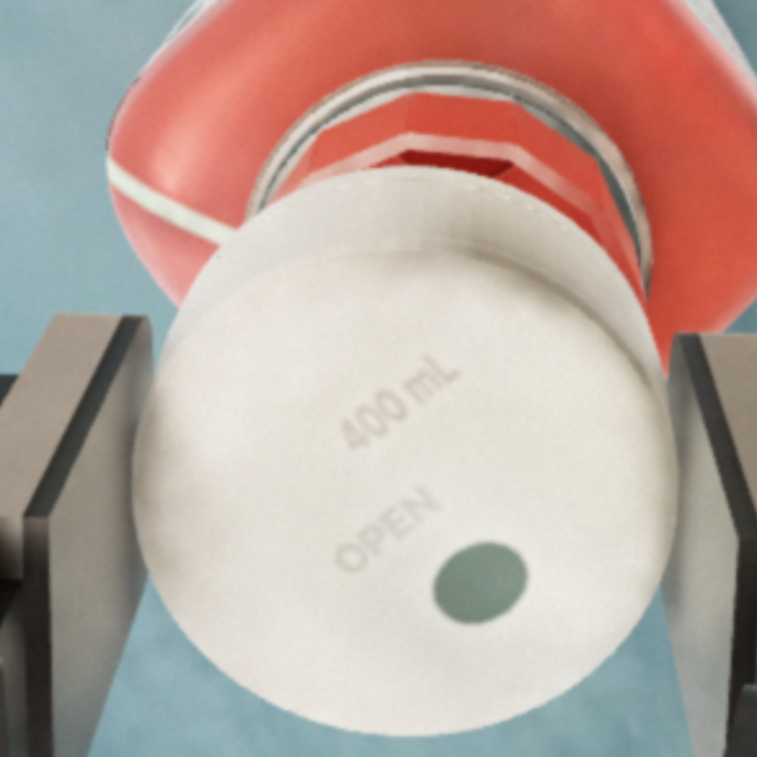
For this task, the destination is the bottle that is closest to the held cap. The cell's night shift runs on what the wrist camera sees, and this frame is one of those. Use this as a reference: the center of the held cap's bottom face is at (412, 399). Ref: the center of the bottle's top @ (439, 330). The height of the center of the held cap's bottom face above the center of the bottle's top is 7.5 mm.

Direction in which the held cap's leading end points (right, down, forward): [0.02, -0.27, 0.96]
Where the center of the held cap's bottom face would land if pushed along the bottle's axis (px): (415, 365)
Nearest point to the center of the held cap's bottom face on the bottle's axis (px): (436, 363)
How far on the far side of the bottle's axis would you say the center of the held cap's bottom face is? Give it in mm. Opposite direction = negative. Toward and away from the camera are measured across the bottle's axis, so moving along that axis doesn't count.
3.3
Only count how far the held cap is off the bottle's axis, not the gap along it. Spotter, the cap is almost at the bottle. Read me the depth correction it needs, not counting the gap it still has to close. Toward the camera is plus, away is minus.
+3.3 mm
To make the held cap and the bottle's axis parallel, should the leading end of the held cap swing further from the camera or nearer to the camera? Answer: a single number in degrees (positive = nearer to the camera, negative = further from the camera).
-4
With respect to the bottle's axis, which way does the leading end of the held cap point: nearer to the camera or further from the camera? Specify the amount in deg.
Nearer, 4 deg
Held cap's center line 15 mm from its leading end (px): (405, 489)
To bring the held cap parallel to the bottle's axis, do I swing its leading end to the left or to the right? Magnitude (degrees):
Right, 1 deg
